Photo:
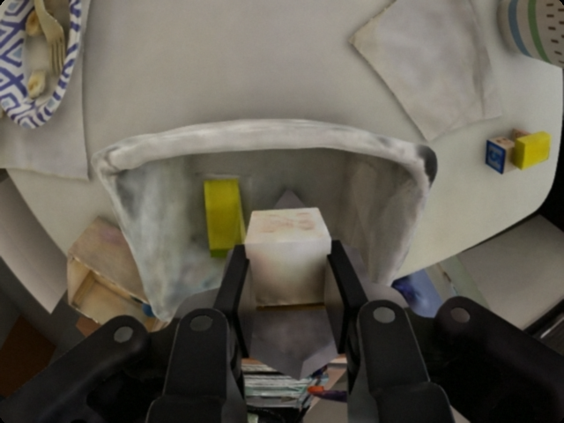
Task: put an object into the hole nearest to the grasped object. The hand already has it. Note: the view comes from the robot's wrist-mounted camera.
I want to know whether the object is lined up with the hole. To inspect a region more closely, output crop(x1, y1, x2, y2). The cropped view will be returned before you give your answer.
crop(200, 170, 420, 390)
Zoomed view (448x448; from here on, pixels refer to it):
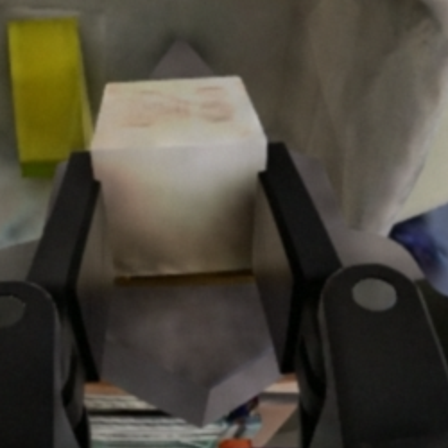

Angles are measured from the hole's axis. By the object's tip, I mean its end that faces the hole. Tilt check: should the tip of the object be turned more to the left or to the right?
left

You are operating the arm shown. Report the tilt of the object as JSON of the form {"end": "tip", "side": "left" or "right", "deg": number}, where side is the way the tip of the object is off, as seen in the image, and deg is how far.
{"end": "tip", "side": "right", "deg": 4}

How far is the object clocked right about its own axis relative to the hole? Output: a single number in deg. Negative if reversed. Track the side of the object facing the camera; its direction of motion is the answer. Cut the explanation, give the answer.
0

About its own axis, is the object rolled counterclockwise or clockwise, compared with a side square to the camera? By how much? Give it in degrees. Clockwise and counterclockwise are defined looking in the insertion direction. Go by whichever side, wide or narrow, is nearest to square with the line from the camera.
counterclockwise, 1 degree

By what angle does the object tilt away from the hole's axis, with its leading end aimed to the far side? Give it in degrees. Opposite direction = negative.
-11

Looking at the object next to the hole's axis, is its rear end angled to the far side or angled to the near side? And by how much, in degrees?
far side, 11 degrees

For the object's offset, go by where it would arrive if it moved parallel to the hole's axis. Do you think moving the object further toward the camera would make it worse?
Yes

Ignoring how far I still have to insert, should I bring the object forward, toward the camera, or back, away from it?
I should bring it back.

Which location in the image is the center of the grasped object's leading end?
(181, 228)

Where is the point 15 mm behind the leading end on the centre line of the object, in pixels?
(178, 169)

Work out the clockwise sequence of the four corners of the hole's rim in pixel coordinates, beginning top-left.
(129, 174), (254, 172), (276, 274), (124, 279)

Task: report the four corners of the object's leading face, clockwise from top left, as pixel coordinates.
(118, 193), (238, 187), (259, 269), (109, 278)

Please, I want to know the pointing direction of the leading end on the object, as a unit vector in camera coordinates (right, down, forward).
[0.05, 0.93, 0.37]

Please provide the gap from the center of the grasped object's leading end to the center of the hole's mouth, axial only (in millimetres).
11.9 mm

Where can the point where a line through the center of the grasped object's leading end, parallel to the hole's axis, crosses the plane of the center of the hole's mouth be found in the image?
(180, 261)

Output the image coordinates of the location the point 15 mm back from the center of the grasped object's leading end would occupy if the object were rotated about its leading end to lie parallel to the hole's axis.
(183, 178)

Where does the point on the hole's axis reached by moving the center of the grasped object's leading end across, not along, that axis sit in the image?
(199, 187)
